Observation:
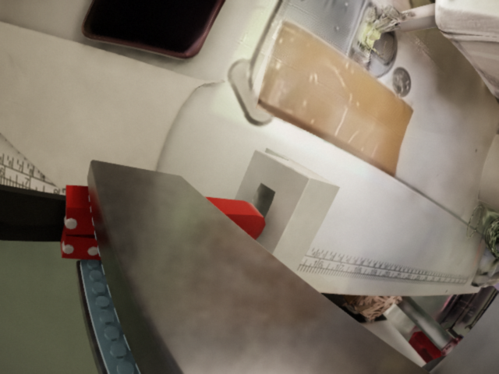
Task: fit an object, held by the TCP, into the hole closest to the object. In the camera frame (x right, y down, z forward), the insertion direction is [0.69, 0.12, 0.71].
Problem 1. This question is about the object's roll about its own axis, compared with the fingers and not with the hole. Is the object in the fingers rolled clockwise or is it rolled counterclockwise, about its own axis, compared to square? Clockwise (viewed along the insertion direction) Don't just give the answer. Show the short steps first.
Across its leading end, its midline runs from (247, 237) to (262, 217)
Square in the fingers, that would run from (248, 239) to (260, 215)
So it's rolled about 9° clockwise
Answer: clockwise
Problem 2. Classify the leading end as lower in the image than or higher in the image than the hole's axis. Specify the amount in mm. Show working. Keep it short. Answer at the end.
Leading end at (254, 227), hole at (257, 209)
Gap along the axis ≈ 1.3 mm
Pushed straight in, it lands at (257, 227)
Its miss has a component of 17.8 px down in the image
Scale that way ≈ 2.57 px/mm
Offset = 17.8 / 2.57 = 6.9 mm
Answer: 6.9 mm lower
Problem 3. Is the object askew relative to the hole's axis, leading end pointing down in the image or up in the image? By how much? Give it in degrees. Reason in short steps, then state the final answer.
Leading end at (254, 227)
50 mm back along its center line: (126, 226)
If it were straight, that would be at (124, 223)
The difference has a component of 2.6 px down in the image
At about 3.84 px/mm, that's 2.6 / 3.84 = 0.7 mm
Its tail end leans asin(0.7 / 50) = 1° that way, so its leading end points up in the image
Answer: 1° up
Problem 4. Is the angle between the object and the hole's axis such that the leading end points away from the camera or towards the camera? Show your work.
If it were straight, the object would be seen about 42° from end-on
It's seen about 41° from end-on
Its tail end leans 42 - 41 = 1° towards the camera, so its leading end points away from the camera
Answer: away
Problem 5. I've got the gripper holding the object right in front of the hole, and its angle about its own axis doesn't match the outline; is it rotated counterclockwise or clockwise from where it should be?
It's rotated 12° clockwise from where it should be.
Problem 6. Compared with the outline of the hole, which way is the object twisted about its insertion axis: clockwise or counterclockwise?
It's twisted clockwise.
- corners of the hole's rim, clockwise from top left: (260, 182), (276, 192), (255, 237), (241, 225)
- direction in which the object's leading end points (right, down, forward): [0.67, 0.11, 0.73]
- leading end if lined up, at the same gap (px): (255, 209)
